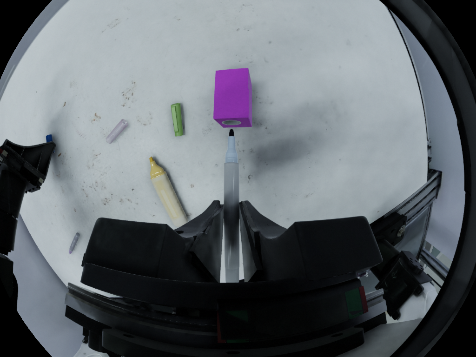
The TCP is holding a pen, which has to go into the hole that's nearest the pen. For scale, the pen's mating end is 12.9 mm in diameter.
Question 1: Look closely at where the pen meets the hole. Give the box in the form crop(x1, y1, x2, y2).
crop(180, 90, 280, 190)
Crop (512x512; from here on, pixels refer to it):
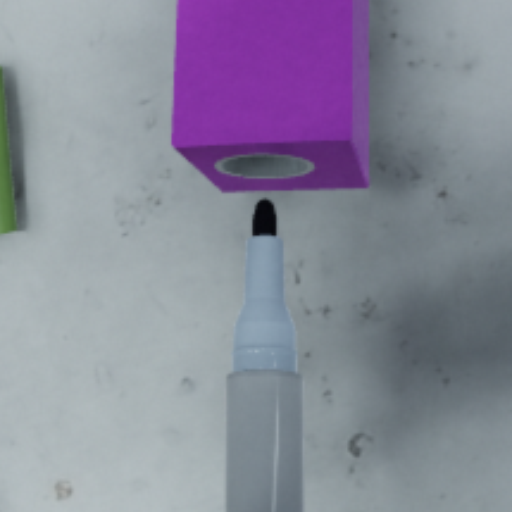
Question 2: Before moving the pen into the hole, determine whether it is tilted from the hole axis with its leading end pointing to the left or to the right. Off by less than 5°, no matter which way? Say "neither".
neither
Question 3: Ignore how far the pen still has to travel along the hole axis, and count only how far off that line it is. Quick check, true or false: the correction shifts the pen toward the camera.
False
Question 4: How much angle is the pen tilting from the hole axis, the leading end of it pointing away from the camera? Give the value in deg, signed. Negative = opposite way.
7.8
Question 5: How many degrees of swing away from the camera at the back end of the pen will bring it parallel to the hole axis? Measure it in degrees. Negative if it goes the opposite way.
7.8
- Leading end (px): (264, 199)
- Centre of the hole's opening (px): (264, 166)
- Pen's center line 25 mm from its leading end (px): (264, 340)
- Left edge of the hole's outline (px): (221, 166)
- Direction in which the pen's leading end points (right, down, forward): [0.00, -1.00, 0.07]
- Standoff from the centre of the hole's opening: 9 mm
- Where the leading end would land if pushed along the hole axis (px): (265, 151)
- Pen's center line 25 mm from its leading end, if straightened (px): (263, 342)
